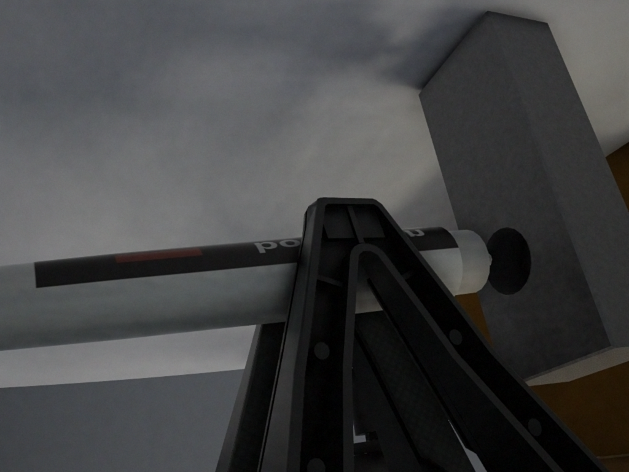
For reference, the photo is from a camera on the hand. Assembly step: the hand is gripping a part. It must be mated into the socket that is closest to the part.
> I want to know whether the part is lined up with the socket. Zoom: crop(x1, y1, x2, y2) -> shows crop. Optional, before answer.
crop(340, 160, 610, 430)
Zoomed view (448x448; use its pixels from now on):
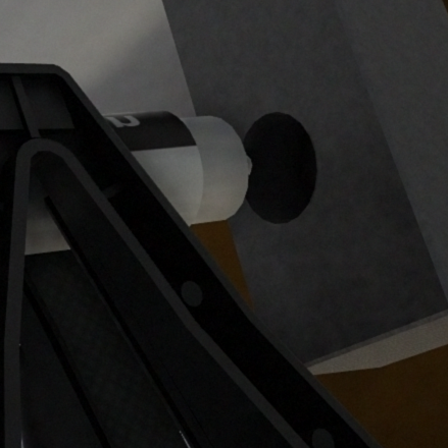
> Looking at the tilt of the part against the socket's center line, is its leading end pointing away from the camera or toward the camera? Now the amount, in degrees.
1° away
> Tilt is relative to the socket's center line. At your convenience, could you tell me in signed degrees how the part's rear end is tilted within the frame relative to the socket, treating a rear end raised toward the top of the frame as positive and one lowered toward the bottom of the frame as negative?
-4°
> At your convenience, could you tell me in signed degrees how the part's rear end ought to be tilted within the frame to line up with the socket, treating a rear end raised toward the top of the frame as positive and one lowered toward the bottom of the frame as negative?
+4°
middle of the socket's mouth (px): [275, 167]
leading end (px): [247, 164]
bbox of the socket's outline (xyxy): [239, 112, 316, 223]
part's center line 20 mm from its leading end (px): [124, 177]
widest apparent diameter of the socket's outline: 111 px
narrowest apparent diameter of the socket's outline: 77 px
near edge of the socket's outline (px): [317, 167]
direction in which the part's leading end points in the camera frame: [0.90, -0.06, 0.43]
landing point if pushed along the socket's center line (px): [272, 164]
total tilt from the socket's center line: 4°
